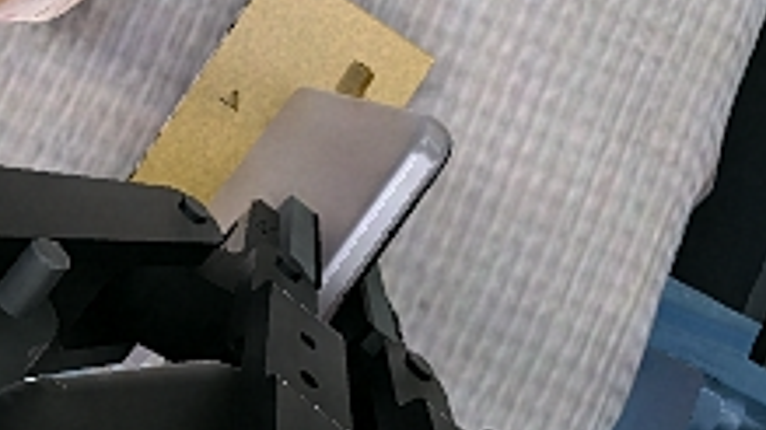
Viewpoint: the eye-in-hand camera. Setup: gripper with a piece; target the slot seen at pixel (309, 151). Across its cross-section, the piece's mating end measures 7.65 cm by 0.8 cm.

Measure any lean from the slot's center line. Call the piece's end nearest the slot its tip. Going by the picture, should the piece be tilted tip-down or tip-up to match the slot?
tip-up
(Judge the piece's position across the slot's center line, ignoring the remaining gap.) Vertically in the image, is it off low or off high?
Low
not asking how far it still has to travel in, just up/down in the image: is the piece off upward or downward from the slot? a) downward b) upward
a
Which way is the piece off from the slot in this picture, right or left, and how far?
Left, 27.3 mm
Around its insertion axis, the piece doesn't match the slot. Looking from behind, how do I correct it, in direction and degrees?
Counter-clockwise by 4°
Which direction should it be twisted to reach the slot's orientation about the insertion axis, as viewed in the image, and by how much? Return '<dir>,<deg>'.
counterclockwise,4
